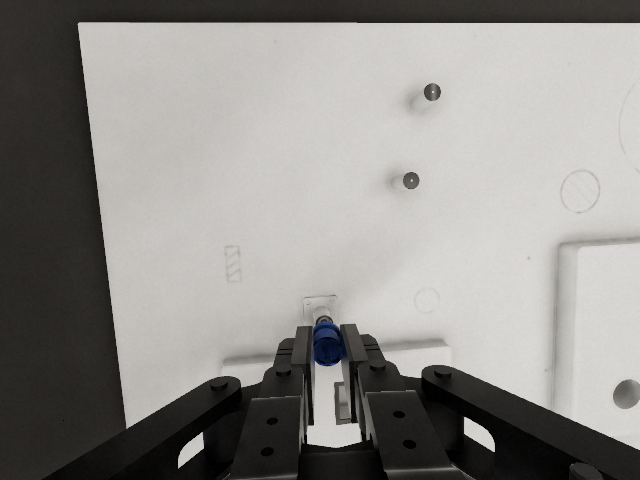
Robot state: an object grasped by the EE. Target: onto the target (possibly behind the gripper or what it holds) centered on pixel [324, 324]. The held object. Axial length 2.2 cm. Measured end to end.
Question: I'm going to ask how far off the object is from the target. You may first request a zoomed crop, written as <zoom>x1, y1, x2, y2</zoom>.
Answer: <zoom>290, 270, 390, 370</zoom>
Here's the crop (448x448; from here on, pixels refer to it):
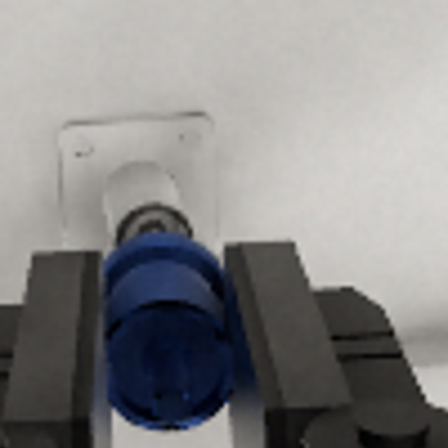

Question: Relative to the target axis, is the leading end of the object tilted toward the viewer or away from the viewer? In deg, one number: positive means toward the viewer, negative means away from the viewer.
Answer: 2

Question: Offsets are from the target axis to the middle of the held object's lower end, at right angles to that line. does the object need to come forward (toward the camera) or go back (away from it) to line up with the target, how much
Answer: forward, 4.9 mm

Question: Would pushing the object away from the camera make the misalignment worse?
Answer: Yes

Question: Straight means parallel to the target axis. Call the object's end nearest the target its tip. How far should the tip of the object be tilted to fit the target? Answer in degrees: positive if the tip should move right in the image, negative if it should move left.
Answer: -5°
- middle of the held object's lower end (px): [160, 295]
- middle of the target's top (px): [154, 243]
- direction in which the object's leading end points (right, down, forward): [-0.02, -0.17, 0.98]
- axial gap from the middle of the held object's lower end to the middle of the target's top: 1.6 mm
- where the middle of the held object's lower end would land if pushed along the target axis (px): [159, 289]
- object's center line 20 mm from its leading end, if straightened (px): [186, 382]
